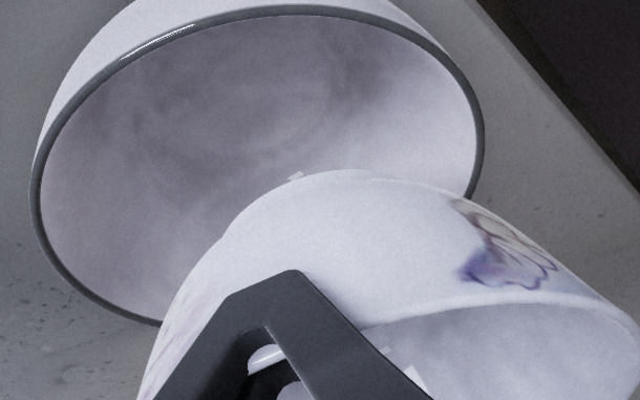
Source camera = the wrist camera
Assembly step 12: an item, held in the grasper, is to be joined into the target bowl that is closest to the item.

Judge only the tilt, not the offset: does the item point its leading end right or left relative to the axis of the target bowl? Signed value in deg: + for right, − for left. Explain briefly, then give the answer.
Leading end at (324, 245)
20 mm back along its center line: (344, 307)
If it were straight, that would be at (343, 306)
The difference has a component of 0.0 px right
At about 4.03 px/mm, that's 0.0 / 4.03 = 0.0 mm
Its rear end leans asin(0.0 / 20) = 0° that way
So: 0
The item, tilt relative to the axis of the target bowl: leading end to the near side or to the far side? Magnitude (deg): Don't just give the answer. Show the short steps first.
Leading end at (324, 245)
20 mm back along its center line: (344, 307)
If it were straight, that would be at (343, 306)
The difference has a component of 0.6 px to the far side
At about 2.17 px/mm, that's 0.6 / 2.17 = 0.3 mm
Its rear end leans asin(0.3 / 20) = 1° that way, so its leading end points to the near side
So: near side, 1°
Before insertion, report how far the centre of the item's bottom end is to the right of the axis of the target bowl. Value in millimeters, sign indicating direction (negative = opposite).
9.8
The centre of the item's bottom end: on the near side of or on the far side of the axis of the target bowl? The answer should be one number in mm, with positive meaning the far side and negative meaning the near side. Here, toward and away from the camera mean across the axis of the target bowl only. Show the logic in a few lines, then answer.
Leading end at (324, 245), target bowl at (273, 207)
Gap along the axis ≈ 1.3 mm
Pushed straight in, it lands at (323, 241)
Its miss has a component of 47.1 px to the far side
Scale that way ≈ 2.49 px/mm
Offset = 47.1 / 2.49 = 18.9 mm
So: 18.9
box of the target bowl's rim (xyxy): [39, 19, 478, 329]
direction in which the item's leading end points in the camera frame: [-0.25, -0.73, 0.63]
